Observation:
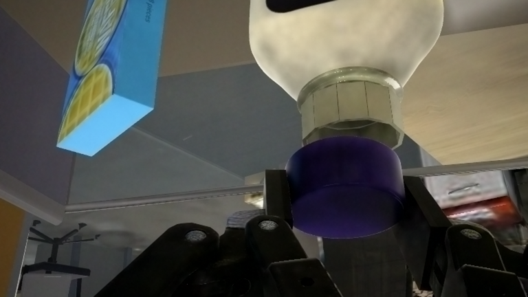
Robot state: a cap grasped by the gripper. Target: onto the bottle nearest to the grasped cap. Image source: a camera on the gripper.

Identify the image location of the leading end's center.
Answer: (340, 169)

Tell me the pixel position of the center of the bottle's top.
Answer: (352, 142)

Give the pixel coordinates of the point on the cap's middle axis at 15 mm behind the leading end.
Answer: (343, 207)

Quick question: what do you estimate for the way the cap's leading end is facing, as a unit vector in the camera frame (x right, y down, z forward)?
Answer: [0.02, -0.83, 0.56]

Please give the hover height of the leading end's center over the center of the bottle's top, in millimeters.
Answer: 10.3 mm

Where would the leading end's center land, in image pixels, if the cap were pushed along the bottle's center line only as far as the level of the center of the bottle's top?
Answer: (338, 143)

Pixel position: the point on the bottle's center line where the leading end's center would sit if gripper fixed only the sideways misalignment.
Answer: (355, 168)

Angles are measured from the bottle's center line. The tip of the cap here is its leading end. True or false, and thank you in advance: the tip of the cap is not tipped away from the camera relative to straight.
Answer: False

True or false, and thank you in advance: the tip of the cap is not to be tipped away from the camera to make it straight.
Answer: True

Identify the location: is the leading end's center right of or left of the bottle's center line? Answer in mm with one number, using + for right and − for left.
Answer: -5.0
